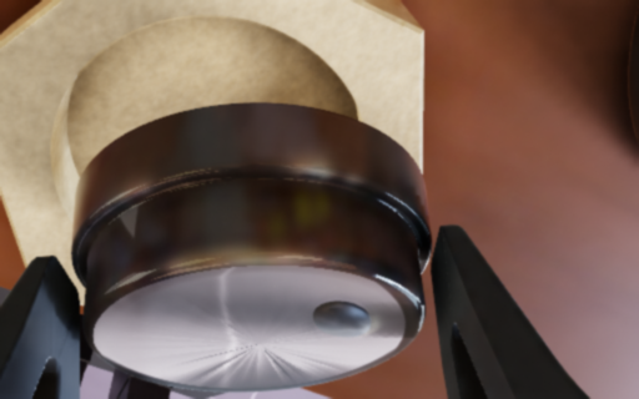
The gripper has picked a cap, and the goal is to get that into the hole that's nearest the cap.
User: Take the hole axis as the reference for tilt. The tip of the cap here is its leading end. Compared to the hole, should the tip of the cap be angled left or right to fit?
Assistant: Right.
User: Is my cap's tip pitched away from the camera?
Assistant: No.
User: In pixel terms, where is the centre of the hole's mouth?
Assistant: (214, 171)
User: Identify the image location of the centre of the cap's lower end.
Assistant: (255, 217)
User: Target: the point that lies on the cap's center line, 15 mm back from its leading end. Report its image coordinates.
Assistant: (257, 292)
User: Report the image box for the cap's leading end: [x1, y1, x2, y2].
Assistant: [76, 102, 426, 293]
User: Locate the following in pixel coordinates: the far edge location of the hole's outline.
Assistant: (213, 296)
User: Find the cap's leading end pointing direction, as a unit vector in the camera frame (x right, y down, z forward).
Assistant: [-0.08, -0.83, 0.55]
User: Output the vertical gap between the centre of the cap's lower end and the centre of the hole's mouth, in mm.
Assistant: 19
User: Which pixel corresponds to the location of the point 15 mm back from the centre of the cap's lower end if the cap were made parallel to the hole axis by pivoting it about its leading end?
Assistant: (256, 265)
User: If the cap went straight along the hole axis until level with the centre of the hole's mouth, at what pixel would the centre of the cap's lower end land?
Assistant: (253, 170)
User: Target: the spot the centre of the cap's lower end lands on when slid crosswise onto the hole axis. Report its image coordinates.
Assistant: (210, 219)
